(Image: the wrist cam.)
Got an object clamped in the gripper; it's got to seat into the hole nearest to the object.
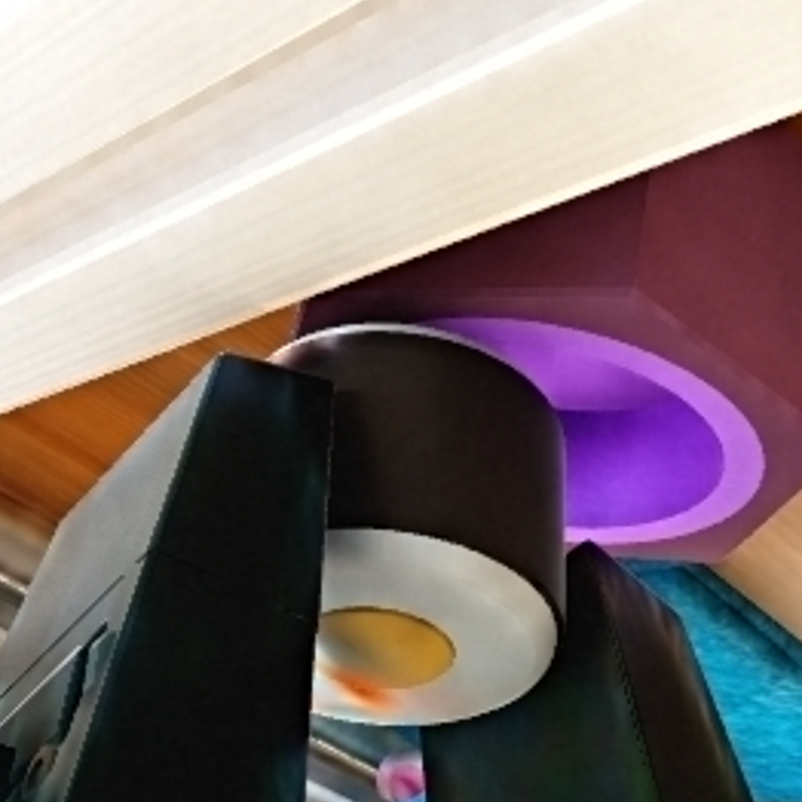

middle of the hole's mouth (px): (532, 442)
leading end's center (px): (396, 420)
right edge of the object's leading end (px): (554, 439)
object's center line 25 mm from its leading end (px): (374, 653)
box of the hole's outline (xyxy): [350, 340, 724, 528]
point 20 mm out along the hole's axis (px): (499, 628)
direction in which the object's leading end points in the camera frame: [0.10, -0.73, 0.68]
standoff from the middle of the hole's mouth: 4.1 mm
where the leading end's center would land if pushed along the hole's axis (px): (405, 384)
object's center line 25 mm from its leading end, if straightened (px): (338, 666)

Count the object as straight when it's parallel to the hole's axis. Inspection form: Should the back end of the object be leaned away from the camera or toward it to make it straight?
The back end should be leaned 10° away from the camera.

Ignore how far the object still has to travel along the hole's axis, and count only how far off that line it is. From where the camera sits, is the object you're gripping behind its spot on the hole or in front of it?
In front

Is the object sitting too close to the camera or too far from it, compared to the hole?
Too close

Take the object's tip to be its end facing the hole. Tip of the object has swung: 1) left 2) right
1

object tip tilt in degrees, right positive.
-7
